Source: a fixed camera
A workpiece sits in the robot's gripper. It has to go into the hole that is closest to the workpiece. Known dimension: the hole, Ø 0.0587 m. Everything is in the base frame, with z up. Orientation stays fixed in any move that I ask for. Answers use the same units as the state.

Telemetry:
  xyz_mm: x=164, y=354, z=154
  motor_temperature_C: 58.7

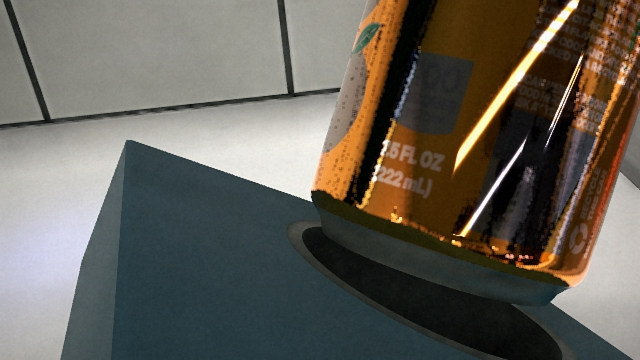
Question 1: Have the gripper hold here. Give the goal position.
x=164, y=354, z=154
